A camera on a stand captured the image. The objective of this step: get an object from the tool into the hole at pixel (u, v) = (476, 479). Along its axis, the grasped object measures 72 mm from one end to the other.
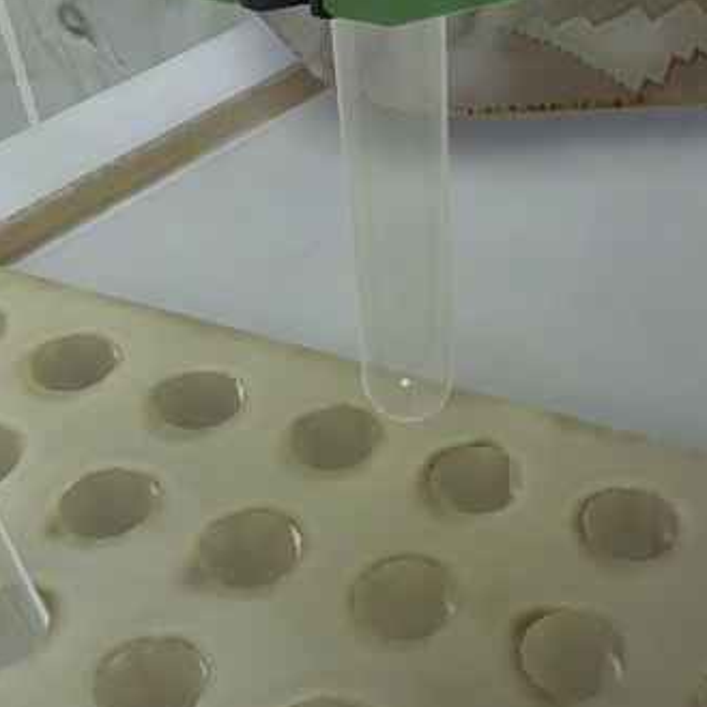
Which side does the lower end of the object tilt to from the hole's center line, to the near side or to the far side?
Near side
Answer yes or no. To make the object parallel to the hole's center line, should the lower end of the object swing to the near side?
No
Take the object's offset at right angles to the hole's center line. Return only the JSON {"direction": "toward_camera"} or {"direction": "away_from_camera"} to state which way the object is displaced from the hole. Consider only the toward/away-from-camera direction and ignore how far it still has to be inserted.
{"direction": "away_from_camera"}
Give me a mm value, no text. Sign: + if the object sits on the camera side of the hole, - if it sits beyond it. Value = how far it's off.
-5
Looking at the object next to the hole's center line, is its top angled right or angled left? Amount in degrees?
0°
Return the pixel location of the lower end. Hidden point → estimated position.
x=410, y=413
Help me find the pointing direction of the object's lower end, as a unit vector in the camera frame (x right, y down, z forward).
[0.01, 0.75, 0.66]
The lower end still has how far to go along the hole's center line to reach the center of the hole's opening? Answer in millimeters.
8 mm
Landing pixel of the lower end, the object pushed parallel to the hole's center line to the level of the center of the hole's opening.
x=412, y=455
